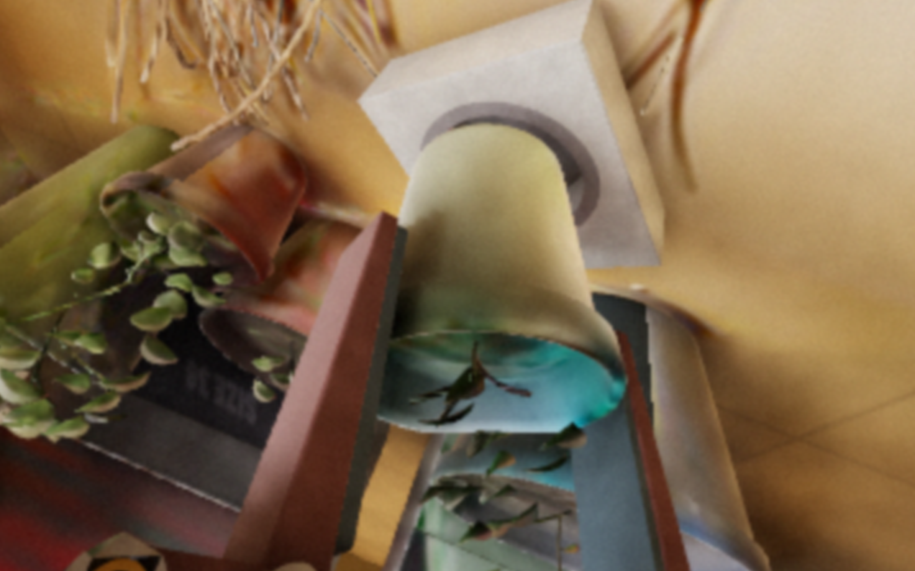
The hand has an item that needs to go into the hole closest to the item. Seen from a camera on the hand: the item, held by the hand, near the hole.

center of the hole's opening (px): x=506, y=178
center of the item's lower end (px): x=487, y=176
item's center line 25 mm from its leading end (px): x=485, y=235
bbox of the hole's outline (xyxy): [434, 116, 583, 230]
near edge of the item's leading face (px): x=506, y=123
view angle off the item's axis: 45°
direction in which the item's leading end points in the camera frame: [0.04, -0.71, 0.70]
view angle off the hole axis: 46°
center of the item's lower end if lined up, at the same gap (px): x=496, y=202
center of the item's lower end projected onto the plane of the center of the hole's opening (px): x=497, y=153
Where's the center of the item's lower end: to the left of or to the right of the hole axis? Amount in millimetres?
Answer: 6 mm left
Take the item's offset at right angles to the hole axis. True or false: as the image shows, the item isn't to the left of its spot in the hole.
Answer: False
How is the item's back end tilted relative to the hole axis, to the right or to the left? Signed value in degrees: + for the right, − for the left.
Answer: 15
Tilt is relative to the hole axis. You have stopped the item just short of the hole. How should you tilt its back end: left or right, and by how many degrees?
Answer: Left, 15°
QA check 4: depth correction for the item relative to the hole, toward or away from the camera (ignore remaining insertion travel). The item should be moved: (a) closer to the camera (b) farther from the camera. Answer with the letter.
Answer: b
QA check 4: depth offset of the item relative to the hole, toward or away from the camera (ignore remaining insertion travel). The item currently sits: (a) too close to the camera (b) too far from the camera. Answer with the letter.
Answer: a
